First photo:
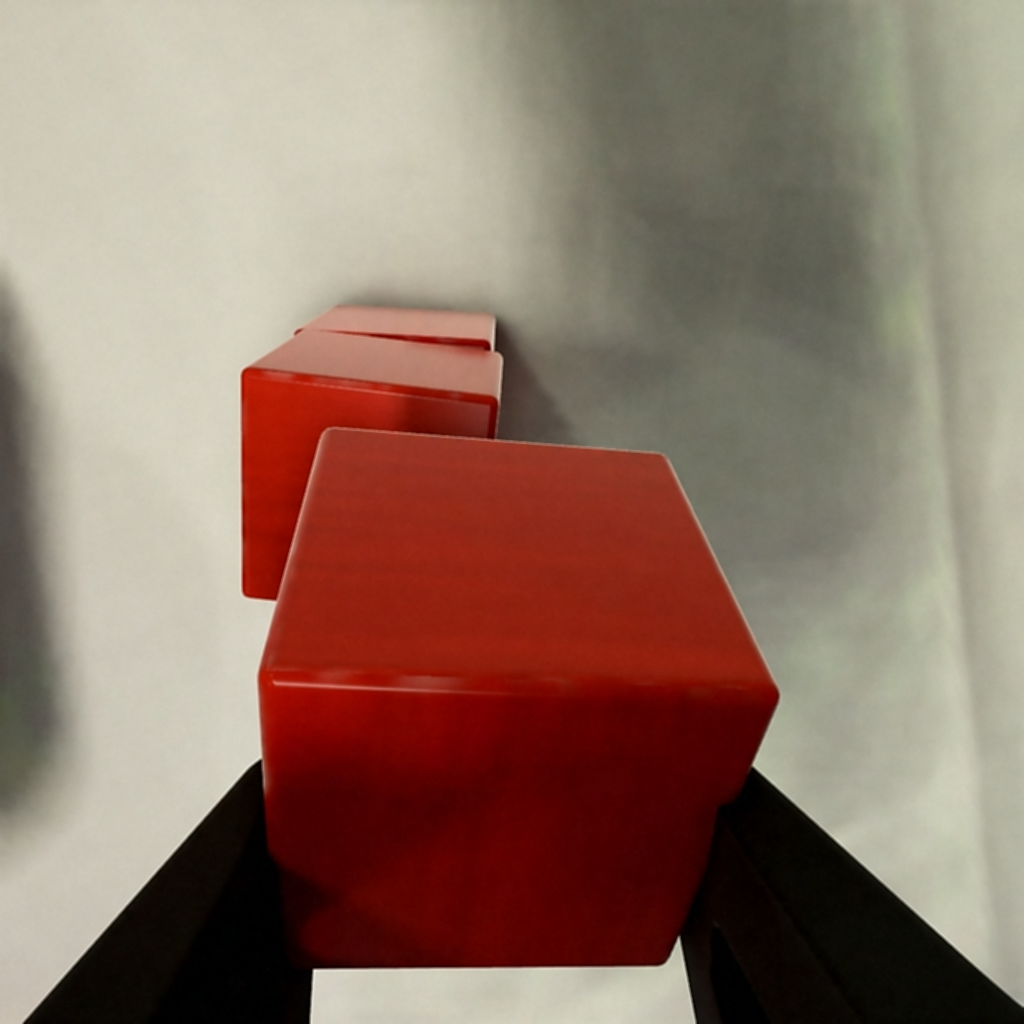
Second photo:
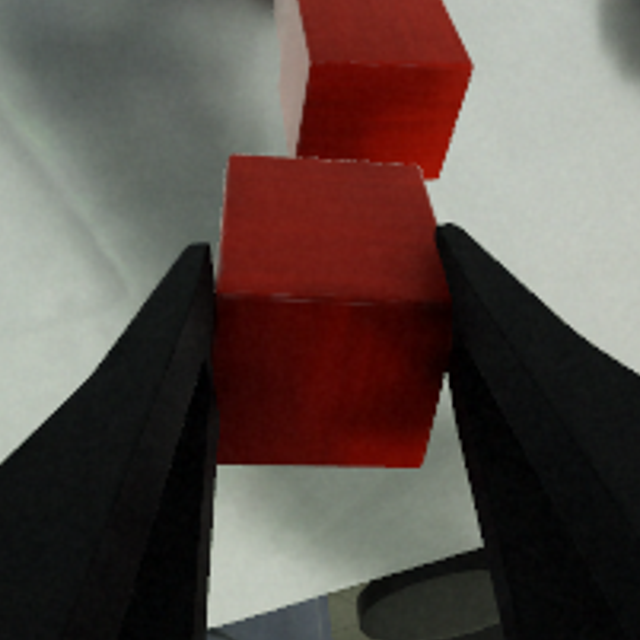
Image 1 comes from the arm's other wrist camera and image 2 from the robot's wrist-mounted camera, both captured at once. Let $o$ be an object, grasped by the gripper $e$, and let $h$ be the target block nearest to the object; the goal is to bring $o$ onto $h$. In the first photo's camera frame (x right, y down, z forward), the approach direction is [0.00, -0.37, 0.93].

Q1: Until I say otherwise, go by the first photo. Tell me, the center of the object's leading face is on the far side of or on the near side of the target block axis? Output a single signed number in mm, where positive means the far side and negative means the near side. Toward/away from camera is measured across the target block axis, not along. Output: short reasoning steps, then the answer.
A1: The first photo: leading end at (481, 574), target block at (363, 504)
The second photo: leading end at (314, 234), target block at (380, 127)
Let g be the gap along the axis, d the offset away from the first photo's camera, and s the offset to the right in the first photo
s ≈ 14.9 mm
In the first photo it looks 1.4 mm out along the axis: 0.4 g + 0.9 d - 0.16 s = 1.4
In the second photo it looks 14.2 mm out along the axis: 0.71 g - 0.59 d - 0.37 s = 14.2
Solving: g = 22.8 mm, d = -5.9 mm
=> -5.9
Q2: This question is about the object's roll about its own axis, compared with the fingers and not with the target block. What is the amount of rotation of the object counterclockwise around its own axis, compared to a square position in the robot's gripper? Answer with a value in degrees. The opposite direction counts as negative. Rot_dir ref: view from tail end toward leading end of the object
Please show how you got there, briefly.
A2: Across its leading end, its midline runs from (321, 565) to (634, 583)
Square in the fingers, that would run from (323, 586) to (637, 563)
So it's rolled about 9° clockwise
=> -9
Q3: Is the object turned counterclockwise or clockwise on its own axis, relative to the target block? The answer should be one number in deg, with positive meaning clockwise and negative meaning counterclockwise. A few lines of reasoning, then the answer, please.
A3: Across its leading end, its midline runs from (321, 565) to (634, 583)
Matched to the target block, that would run from (321, 565) to (634, 583)
So it's rolled about 0°
=> 0
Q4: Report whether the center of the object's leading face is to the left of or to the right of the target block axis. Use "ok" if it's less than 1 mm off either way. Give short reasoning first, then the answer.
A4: Leading end at (481, 574), target block at (363, 504)
Gap along the axis ≈ 22.8 mm
Pushed straight on, it lands at (488, 495)
Its miss has a component of 117.8 px right
Scale that way ≈ 7.91 px/mm
Offset = 117.8 / 7.91 = 14.9 mm
=> right
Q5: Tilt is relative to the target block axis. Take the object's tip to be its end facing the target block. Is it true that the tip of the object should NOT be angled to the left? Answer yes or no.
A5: yes
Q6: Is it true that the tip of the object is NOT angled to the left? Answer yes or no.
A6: no
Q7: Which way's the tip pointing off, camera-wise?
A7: Toward the camera.
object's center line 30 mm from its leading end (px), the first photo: (500, 839)
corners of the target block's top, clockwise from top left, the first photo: (237, 366), (501, 397), (474, 626), (238, 601)
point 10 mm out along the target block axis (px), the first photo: (348, 535)
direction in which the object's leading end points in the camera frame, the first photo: [-0.07, -0.55, 0.83]
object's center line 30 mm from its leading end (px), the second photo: (327, 383)
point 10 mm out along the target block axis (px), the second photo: (391, 165)
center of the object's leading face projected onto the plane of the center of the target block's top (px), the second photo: (299, 139)
